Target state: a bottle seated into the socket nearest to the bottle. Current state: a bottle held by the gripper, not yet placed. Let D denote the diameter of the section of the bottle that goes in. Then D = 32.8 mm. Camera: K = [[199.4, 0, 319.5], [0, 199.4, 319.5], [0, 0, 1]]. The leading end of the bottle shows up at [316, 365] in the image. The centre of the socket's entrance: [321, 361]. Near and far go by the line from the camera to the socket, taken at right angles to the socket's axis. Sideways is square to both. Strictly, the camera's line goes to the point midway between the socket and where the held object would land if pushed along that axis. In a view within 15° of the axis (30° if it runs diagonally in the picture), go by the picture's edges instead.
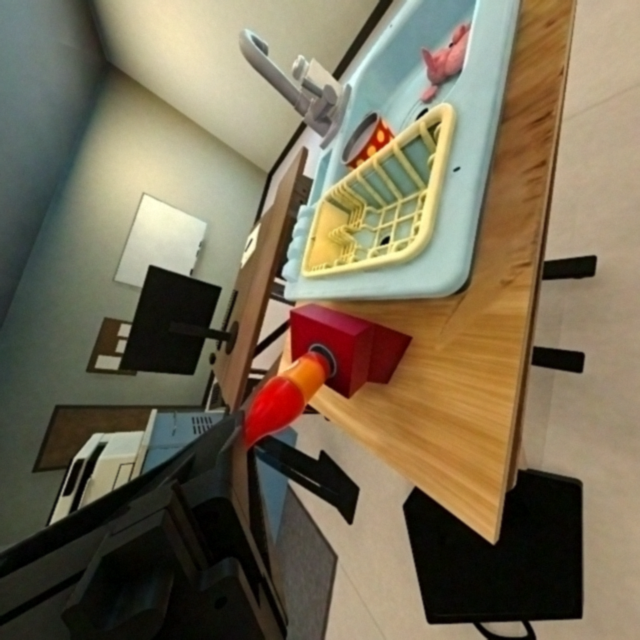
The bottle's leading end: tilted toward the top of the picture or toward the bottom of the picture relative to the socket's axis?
up

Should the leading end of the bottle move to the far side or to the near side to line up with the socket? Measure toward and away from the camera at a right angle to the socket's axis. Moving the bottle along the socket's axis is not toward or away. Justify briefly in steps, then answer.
Leading end at [316, 365], socket at [321, 361]
Gap along the axis ≈ 5.3 mm
Pushed straight in, it lands at [320, 362]
Its miss has a component of 1.6 px to the far side
Scale that way ≈ 0.62 px/mm
Offset = 1.6 / 0.62 = 2.6 mm
=> near side

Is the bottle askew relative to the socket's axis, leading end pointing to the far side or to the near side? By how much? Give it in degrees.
14 degrees to the far side
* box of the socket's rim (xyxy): [309, 345, 334, 376]
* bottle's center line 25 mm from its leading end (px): [303, 378]
